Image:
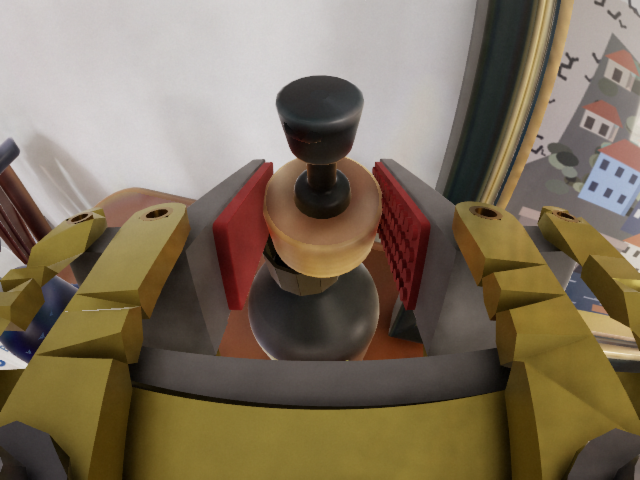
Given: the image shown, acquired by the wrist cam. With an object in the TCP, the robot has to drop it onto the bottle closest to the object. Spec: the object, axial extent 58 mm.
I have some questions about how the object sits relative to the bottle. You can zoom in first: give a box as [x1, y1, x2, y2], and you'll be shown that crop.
[180, 0, 490, 310]
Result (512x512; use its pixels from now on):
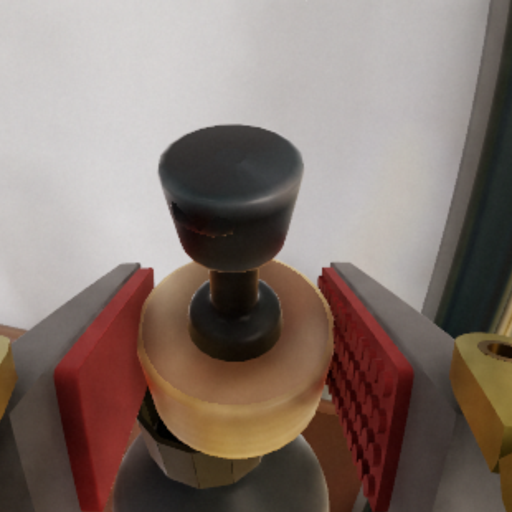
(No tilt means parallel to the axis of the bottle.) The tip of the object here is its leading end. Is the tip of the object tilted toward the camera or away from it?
away
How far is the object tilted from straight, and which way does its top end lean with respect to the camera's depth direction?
7 degrees, top end toward the camera
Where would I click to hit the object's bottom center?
(236, 381)
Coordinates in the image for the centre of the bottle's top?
(201, 391)
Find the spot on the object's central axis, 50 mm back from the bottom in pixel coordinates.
(231, 202)
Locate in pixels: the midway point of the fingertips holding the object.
(235, 314)
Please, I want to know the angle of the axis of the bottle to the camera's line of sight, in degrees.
36°
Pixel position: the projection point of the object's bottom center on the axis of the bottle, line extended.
(199, 382)
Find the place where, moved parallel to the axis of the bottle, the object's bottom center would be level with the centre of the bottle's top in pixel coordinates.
(237, 390)
